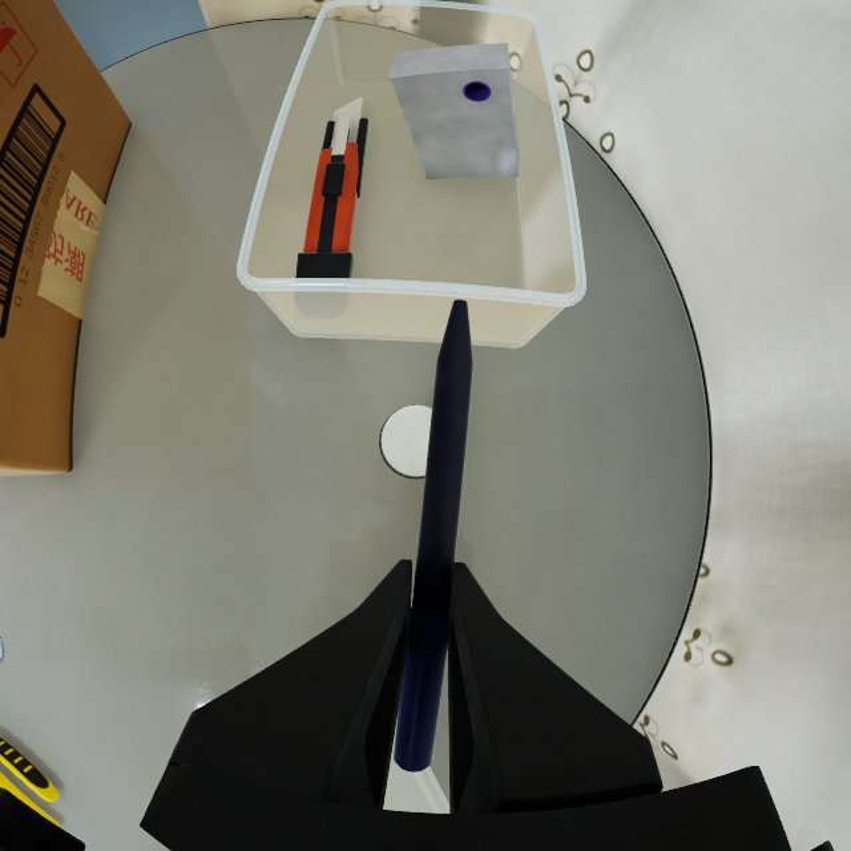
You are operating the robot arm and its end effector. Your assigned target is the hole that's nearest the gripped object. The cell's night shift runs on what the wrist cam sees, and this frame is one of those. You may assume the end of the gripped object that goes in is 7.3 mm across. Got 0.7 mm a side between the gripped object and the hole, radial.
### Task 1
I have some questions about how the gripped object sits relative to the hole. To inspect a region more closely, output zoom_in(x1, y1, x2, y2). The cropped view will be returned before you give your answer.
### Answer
zoom_in(280, 0, 700, 420)
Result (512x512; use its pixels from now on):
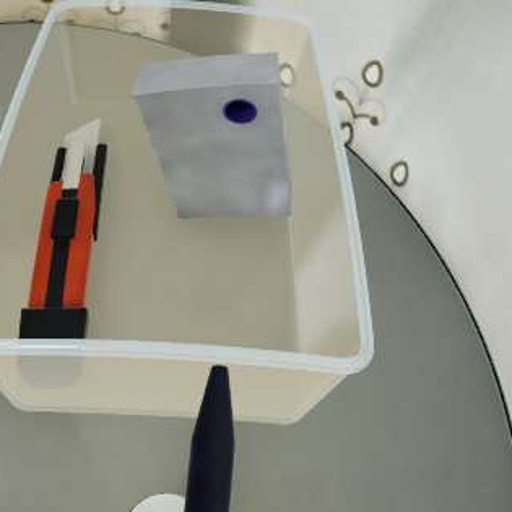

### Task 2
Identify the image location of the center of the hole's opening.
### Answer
(240, 111)

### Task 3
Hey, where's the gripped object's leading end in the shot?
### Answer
(220, 364)

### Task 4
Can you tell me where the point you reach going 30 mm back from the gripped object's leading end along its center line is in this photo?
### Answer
(208, 492)

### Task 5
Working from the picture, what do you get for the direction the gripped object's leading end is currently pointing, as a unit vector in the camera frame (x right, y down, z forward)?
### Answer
[0.10, -0.99, 0.12]

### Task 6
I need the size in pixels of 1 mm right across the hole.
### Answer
3.3

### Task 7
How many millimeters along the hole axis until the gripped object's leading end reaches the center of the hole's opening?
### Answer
87 mm

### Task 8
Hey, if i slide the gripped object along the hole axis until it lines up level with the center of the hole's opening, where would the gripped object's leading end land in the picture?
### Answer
(239, 121)

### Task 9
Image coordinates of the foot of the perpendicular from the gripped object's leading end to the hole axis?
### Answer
(221, 357)

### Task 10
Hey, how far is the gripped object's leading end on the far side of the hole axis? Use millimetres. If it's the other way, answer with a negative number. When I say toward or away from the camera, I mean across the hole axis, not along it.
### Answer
+4
